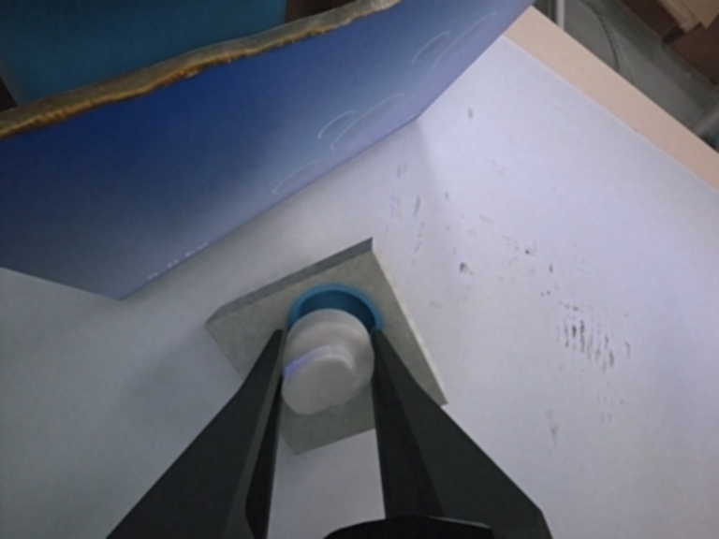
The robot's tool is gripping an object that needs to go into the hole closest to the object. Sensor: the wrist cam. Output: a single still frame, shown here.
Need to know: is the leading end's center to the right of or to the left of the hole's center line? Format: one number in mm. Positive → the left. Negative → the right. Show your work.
Leading end at (328, 348), hole at (334, 328)
Gap along the axis ≈ 12.9 mm
Pushed straight in, it lands at (332, 332)
Its miss has a component of 1.5 px to the left
Scale that way ≈ 2.33 px/mm
Offset = 1.5 / 2.33 = 0.6 mm
Final answer: 0.6
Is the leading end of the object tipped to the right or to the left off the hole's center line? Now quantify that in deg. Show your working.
Leading end at (328, 348)
20 mm back along its center line: (329, 375)
If it were straight, that would be at (320, 380)
The difference has a component of 7.4 px to the right
At about 2.93 px/mm, that's 7.4 / 2.93 = 2.5 mm
Its rear end leans asin(2.5 / 20) = 7° that way, so its leading end points to the left
Final answer: 7° left
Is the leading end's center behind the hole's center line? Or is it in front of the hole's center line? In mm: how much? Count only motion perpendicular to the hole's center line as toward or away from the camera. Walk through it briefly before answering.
Leading end at (328, 348), hole at (334, 328)
Gap along the axis ≈ 12.9 mm
Pushed straight in, it lands at (332, 332)
Its miss has a component of 4.2 px away from the viewer
Scale that way ≈ 2.03 px/mm
Offset = 4.2 / 2.03 = 2.1 mm
Final answer: 2.1 mm behind
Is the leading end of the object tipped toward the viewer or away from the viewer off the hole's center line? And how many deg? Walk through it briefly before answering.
If it were straight, the object would be seen about 34° from end-on
It's seen about 27° from end-on
Its rear end leans 34 - 27 = 7° toward the viewer, so its leading end points away from the viewer
Final answer: 7° away
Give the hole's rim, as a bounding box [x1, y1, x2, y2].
[293, 290, 376, 363]
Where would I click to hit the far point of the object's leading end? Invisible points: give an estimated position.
(319, 385)
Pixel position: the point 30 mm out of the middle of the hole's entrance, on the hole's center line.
(324, 371)
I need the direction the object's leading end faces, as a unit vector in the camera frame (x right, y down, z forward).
[-0.10, -0.24, 0.97]
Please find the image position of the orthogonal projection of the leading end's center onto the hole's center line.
(330, 344)
